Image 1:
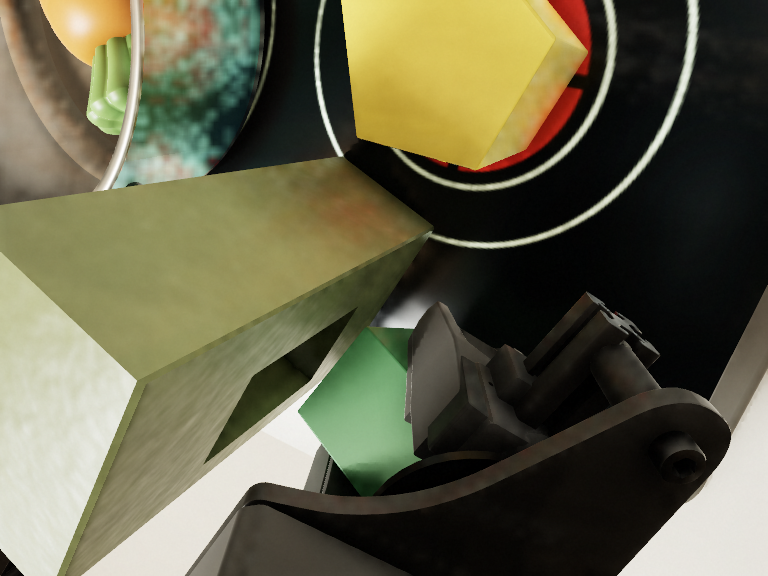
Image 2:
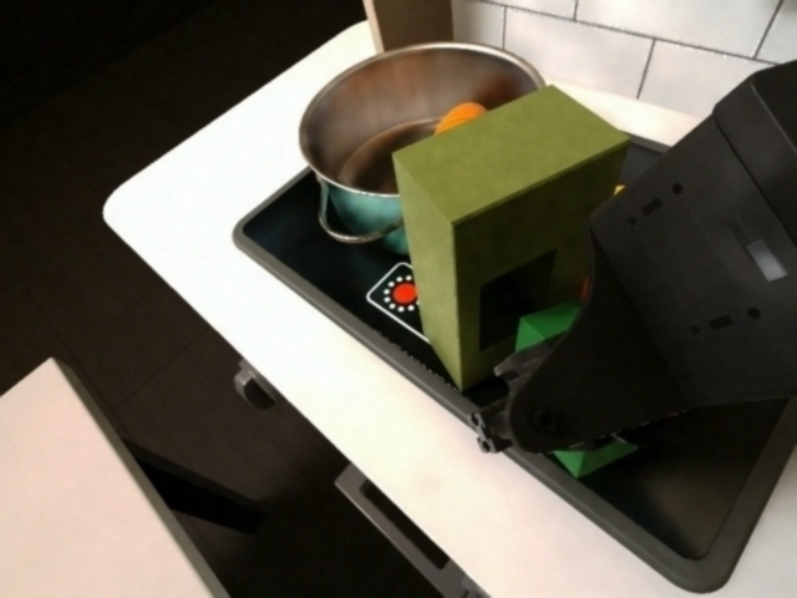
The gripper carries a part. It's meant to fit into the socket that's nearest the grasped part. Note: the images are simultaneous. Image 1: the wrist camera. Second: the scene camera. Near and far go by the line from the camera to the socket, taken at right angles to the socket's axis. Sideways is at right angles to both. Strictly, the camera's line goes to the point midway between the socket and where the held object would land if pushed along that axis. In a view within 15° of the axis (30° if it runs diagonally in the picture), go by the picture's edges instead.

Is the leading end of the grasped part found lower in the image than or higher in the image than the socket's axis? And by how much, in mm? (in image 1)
higher, 15.4 mm

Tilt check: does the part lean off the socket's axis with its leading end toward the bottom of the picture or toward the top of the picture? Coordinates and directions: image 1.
up

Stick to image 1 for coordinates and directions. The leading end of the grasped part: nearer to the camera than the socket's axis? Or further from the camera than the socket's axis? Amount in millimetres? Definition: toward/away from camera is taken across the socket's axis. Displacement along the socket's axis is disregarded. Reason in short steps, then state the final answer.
Image 1: leading end at (375, 365), socket at (287, 378)
Image 2: leading end at (542, 351), socket at (514, 304)
Let g be the gap along the axis, d the offset away from image 1's camera, and s the offset downward in image 1
s ≈ -15.4 mm
In image 1 it looks 13.9 mm out along the axis: 0.98 g + 0.2 d + 0.01 s = 13.9
In image 2 it looks -3.0 mm across the axis (right is positive): -0.89 d - 0.45 s = -3.0
Solving: g = 12.1 mm, d = 11.2 mm
=> further, 11.2 mm

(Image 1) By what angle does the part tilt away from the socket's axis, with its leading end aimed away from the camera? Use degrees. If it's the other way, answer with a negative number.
+13

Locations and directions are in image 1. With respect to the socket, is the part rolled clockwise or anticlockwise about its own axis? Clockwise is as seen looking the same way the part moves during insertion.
clockwise

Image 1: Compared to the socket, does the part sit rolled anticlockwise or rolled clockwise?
clockwise
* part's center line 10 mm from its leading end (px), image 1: (401, 395)
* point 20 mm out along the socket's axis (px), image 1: (355, 438)
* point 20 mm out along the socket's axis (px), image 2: (552, 349)
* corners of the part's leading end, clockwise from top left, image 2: (519, 317), (581, 297), (562, 379), (507, 401)
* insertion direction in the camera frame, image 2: [-0.44, -0.69, 0.57]
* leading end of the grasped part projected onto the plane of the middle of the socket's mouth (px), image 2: (522, 326)
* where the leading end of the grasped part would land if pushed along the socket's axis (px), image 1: (338, 334)
